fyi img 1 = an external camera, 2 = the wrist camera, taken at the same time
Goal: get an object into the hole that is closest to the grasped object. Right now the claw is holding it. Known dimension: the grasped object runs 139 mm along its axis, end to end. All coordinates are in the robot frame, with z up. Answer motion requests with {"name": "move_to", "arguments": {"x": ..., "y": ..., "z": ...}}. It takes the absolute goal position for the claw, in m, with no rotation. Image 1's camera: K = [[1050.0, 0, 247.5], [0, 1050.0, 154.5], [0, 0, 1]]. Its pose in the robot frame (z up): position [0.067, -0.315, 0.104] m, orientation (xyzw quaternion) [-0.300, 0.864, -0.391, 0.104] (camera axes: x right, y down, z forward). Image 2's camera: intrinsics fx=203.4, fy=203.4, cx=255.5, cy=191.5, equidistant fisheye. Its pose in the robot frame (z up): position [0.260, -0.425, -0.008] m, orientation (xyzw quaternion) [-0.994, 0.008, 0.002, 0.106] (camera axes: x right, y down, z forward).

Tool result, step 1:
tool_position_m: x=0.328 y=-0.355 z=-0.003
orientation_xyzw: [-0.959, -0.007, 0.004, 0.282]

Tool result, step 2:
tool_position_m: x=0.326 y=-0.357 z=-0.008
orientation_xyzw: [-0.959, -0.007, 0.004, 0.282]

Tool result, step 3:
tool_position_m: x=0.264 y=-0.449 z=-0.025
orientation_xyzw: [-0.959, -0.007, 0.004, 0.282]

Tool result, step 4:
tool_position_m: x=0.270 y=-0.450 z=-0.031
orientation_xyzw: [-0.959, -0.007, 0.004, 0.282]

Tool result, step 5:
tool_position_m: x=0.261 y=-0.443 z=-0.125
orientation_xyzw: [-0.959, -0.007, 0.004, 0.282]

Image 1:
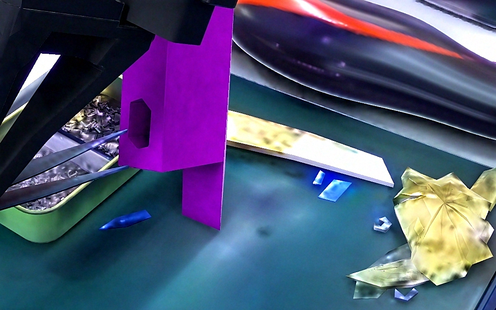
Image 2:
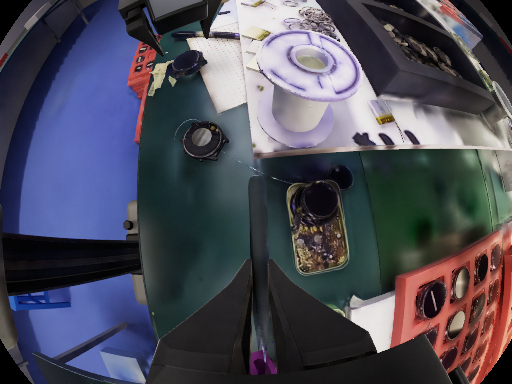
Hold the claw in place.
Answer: {"name": "move_to", "arguments": {"x": 0.261, "y": -0.443, "z": -0.125}}
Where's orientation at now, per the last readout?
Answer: [-0.959, -0.007, 0.004, 0.282]
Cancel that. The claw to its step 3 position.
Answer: {"name": "move_to", "arguments": {"x": 0.264, "y": -0.449, "z": -0.025}}
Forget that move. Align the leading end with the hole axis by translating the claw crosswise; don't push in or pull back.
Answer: {"name": "move_to", "arguments": {"x": 0.261, "y": -0.448, "z": -0.116}}
